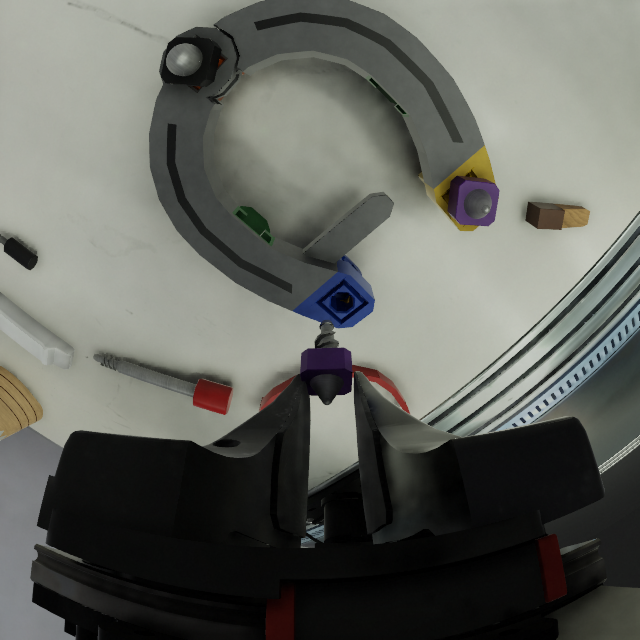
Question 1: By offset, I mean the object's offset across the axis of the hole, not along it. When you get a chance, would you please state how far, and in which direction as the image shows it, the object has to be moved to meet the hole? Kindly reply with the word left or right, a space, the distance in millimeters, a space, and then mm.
right 8.5 mm

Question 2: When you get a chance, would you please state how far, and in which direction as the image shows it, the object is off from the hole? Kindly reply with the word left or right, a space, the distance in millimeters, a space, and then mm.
left 8.5 mm

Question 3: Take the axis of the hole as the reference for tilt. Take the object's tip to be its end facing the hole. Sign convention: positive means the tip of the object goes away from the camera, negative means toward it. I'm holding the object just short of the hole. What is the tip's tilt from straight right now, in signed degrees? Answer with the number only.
-12

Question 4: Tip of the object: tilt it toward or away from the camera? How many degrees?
Away, 12°

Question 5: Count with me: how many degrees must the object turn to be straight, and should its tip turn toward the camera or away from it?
12 degrees, away from the camera.
